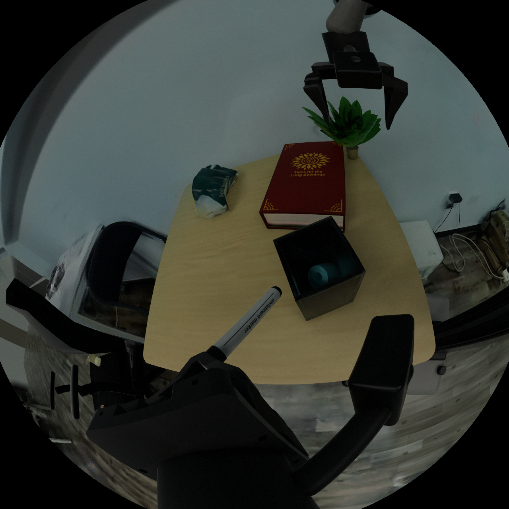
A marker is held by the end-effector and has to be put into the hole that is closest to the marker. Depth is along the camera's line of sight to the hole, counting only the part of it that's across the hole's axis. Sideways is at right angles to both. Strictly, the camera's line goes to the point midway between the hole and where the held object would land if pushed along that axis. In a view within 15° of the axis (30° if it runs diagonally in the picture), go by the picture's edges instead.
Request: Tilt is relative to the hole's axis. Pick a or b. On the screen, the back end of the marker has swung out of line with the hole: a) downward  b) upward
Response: a
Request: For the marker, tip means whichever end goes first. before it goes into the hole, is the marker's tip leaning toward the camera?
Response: no
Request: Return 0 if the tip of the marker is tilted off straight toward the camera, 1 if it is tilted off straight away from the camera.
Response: 1
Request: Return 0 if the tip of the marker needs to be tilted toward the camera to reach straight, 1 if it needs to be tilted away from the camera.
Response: 0
